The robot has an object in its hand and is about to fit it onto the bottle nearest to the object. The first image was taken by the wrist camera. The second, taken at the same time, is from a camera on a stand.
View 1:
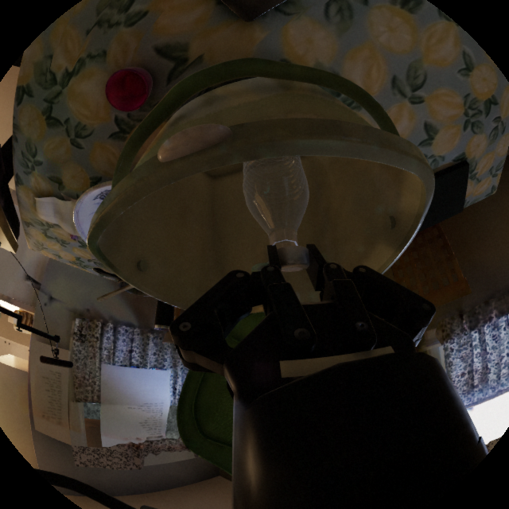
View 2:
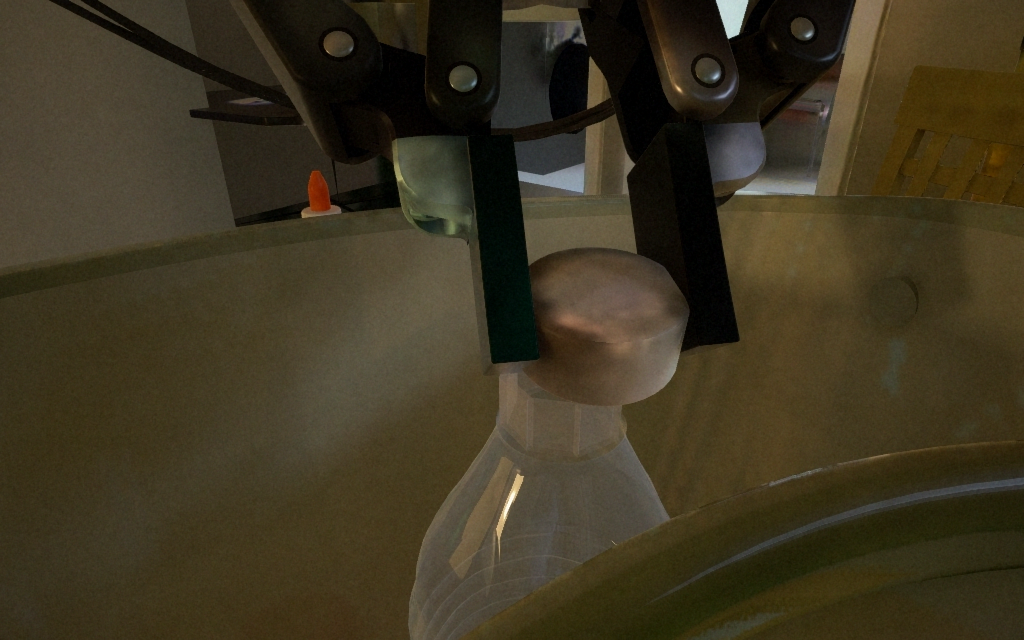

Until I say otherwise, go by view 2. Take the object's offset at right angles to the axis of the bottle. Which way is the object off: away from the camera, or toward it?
away
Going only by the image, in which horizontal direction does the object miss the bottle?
Rightward
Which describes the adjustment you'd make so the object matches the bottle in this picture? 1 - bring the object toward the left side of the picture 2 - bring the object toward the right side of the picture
1
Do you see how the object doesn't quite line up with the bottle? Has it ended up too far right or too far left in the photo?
It's ended up too far right.
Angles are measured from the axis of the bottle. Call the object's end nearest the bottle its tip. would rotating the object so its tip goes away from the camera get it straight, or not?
no
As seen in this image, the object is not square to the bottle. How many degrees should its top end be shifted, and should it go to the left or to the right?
1.7 degrees, to the left
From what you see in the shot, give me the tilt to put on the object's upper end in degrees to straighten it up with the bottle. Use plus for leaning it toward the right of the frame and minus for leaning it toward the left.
-1.7°
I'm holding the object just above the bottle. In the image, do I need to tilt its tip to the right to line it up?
Yes
